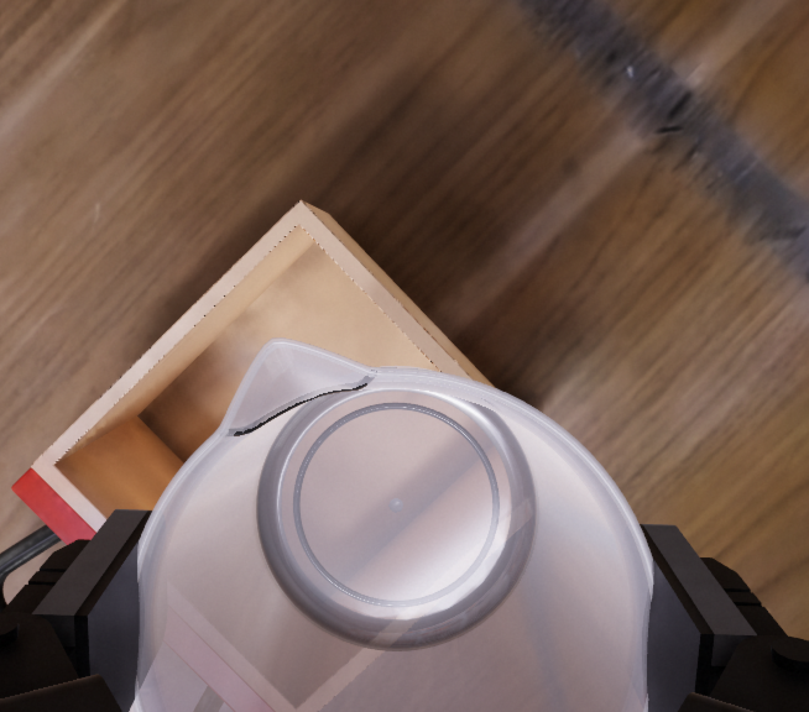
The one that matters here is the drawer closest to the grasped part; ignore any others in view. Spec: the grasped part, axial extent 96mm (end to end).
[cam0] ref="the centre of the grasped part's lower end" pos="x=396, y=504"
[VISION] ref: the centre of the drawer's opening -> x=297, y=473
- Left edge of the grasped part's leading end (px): x=271, y=503
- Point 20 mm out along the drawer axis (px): x=288, y=489
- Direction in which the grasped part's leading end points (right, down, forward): [0.03, -0.04, 1.00]
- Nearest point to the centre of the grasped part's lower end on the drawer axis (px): x=273, y=518
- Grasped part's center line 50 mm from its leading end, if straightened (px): x=392, y=573
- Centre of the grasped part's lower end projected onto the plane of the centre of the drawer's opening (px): x=398, y=461
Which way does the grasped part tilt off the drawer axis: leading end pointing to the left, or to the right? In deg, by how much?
0°
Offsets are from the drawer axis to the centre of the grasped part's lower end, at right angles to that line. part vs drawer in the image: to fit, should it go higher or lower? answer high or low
low
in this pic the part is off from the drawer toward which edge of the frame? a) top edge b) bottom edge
a
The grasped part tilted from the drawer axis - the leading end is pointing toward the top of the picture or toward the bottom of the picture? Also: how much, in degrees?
Down, 4°
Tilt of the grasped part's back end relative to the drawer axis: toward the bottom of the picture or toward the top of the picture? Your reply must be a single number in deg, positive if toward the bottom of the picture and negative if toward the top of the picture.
-4
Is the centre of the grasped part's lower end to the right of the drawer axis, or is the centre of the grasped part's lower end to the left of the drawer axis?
Right
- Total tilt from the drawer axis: 4°
